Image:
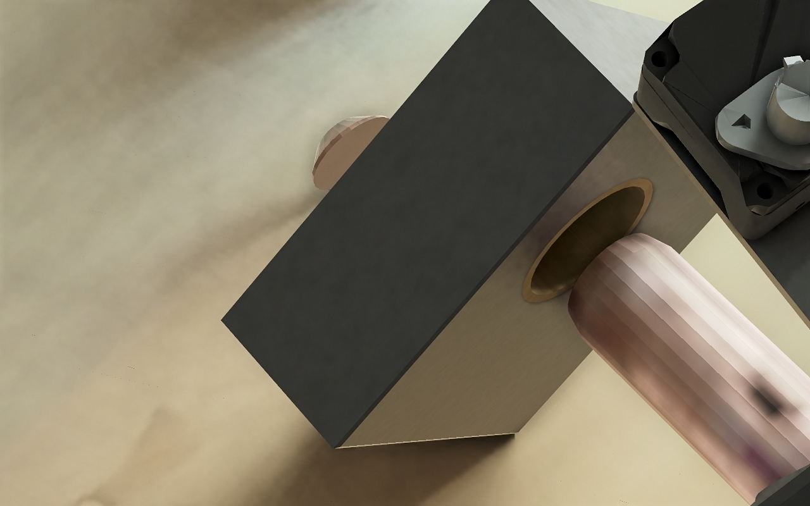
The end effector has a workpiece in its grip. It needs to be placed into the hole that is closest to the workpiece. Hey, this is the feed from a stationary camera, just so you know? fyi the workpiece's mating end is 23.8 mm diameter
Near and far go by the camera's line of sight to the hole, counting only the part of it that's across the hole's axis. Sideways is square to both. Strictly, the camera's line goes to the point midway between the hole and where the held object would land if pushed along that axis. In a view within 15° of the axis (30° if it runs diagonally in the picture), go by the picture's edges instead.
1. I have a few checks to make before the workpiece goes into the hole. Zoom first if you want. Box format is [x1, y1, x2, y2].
[370, 66, 810, 506]
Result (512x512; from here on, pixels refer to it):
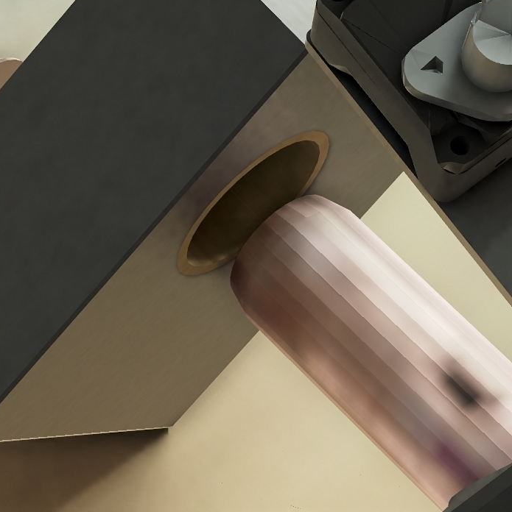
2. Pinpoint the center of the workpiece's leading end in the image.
(279, 245)
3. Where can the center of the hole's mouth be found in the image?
(253, 203)
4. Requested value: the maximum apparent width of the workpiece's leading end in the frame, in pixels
135 px
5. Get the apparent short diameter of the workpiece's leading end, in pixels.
58 px
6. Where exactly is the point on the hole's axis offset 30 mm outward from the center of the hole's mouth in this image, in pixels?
(386, 342)
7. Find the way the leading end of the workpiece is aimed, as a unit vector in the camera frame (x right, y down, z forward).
[-0.62, -0.62, 0.49]
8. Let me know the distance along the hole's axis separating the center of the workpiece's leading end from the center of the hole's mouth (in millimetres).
2 mm
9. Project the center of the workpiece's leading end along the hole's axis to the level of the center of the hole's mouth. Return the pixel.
(271, 237)
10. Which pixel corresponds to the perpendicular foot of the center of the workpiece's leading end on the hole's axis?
(261, 211)
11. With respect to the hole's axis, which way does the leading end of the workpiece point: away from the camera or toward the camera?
away
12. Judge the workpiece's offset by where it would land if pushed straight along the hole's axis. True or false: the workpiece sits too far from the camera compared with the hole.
True
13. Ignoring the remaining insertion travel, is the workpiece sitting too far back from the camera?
Yes.
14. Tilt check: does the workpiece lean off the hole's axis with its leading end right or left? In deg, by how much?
left, 2.6 degrees
